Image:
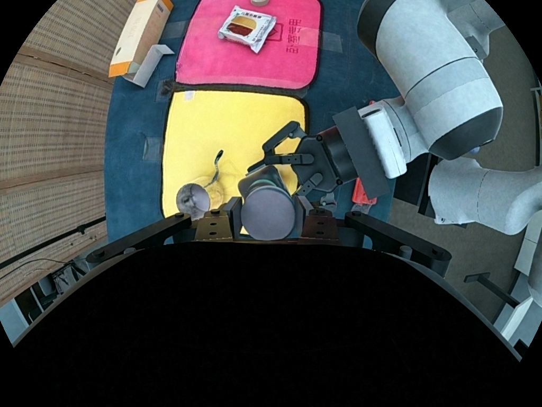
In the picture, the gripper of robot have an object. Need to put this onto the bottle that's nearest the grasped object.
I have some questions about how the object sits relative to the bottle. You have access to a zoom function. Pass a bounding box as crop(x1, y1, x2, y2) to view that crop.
crop(220, 170, 320, 270)
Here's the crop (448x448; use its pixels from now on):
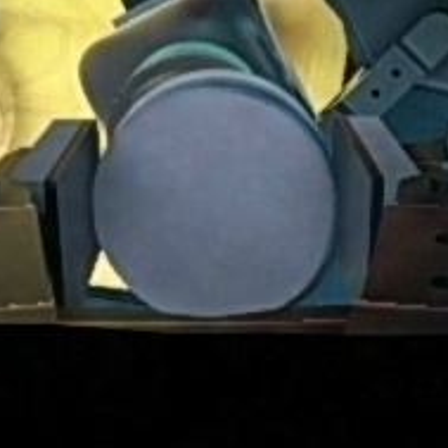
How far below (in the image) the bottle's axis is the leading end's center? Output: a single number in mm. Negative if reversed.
-1.8
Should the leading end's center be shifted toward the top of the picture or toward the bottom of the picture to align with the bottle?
down
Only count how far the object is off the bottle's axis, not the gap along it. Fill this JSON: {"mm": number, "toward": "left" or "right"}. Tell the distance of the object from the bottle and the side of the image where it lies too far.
{"mm": 7.4, "toward": "right"}
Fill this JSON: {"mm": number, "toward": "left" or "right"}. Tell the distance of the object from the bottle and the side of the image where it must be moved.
{"mm": 7.4, "toward": "left"}
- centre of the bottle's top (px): [184, 157]
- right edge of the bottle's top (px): [261, 157]
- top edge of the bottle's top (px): [183, 79]
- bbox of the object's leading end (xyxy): [105, 68, 329, 288]
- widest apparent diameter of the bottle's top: 153 px
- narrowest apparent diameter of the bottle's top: 149 px
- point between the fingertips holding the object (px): [216, 188]
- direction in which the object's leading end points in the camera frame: [0.00, -0.18, 0.98]
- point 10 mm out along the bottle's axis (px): [181, 168]
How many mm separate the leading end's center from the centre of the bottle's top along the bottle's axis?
Hard to tell when looking along the axis: probably 21 to 41 mm. A side view would settle it.
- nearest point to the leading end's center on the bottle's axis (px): [175, 191]
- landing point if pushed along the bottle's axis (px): [220, 148]
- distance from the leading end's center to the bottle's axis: 7.6 mm
